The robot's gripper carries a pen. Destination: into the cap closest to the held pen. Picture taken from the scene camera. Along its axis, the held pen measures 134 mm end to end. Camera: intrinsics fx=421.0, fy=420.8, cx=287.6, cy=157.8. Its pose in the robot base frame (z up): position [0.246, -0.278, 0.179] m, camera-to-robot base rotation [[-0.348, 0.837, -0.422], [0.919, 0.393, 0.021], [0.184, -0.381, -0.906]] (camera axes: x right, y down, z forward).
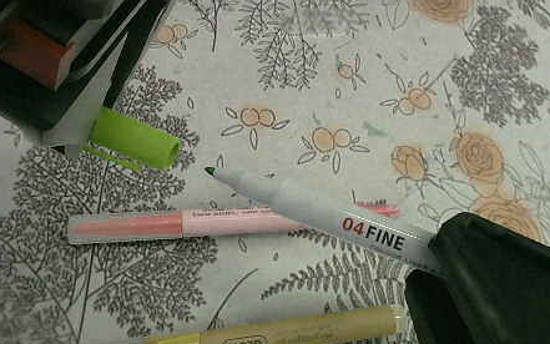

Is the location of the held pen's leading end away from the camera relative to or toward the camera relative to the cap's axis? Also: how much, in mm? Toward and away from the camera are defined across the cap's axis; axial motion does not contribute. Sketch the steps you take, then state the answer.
Leading end at (204, 168), cap at (172, 155)
Gap along the axis ≈ 11.2 mm
Pushed straight in, it lands at (169, 153)
Its miss has a component of 2.7 px toward the camera
Scale that way ≈ 0.79 px/mm
Offset = 2.7 / 0.79 = 3.4 mm
Answer: Toward, 3.4 mm
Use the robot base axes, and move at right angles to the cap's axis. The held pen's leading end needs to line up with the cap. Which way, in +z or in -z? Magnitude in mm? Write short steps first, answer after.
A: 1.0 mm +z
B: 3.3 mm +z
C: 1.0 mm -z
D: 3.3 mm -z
Move down in the image ≈ 0.2 mm, along [0.94, 0.00, -0.33]
Move away from the camera ≈ 3.4 mm, along [-0.33, 0.00, -0.94]
z: 0.2 × -0.33 + 3.4 × -0.94 = -3.3 mm
Answer: D
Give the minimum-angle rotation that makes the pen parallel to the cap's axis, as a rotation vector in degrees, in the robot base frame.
[-13, 0, 2]
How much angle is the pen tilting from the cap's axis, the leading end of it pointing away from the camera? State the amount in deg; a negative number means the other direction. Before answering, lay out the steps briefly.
If it were straight, the pen would be seen about 82° from end-on
It's seen about 68° from end-on
Its back end leans 82 - 68 = 14° toward the camera, so its leading end points away from the camera
Answer: 14
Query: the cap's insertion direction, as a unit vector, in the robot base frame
[0.00, -1.00, 0.00]
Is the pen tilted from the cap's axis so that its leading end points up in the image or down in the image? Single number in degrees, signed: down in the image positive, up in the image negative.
2
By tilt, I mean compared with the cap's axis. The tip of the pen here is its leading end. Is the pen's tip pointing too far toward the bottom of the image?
Yes
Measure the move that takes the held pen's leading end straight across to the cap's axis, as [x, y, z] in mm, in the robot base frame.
[-0.9, 0.0, -3.3]
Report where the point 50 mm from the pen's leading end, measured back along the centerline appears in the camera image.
(367, 229)
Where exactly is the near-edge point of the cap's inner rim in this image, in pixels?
(168, 154)
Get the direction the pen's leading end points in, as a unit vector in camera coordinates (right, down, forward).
[-0.92, -0.33, 0.20]
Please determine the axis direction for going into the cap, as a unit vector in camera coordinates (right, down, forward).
[-0.92, -0.39, -0.02]
